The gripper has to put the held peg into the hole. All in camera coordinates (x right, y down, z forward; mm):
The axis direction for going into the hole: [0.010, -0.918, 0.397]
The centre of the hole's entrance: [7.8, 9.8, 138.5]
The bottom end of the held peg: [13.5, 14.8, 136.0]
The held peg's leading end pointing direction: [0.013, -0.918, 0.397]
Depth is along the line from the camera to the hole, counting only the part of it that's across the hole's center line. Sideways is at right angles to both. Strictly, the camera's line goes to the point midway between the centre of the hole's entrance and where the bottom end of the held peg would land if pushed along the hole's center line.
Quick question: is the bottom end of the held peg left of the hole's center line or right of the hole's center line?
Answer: Right
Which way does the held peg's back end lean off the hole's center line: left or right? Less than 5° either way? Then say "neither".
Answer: neither
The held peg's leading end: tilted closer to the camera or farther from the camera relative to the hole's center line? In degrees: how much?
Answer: 0.0°
